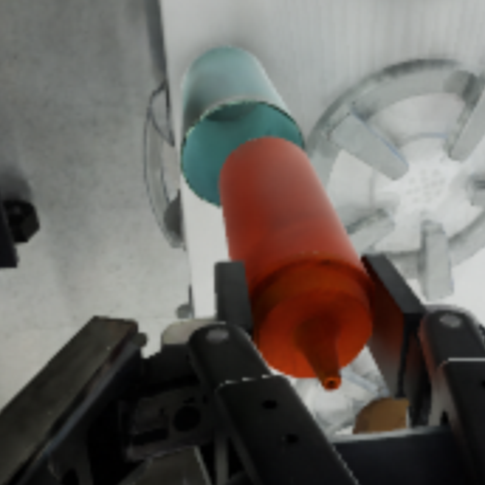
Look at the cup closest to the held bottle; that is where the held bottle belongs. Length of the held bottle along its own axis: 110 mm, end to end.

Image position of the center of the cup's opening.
(243, 157)
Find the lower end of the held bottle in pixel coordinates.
(266, 181)
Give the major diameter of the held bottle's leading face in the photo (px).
96 px
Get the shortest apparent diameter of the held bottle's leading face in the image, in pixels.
87 px
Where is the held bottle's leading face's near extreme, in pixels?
(254, 137)
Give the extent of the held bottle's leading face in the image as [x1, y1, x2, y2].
[218, 135, 313, 223]
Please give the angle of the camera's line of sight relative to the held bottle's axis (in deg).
25°
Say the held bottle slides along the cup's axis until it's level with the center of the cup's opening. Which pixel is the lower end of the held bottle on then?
(259, 159)
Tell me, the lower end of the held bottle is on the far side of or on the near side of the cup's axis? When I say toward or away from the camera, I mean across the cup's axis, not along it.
Far side
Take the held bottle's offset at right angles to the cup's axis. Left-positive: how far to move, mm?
5.8 mm
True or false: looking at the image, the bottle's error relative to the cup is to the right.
True
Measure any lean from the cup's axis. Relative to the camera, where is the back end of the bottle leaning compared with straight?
Toward the camera
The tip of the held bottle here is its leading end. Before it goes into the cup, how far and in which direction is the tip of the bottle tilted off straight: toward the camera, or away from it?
9° away from the camera
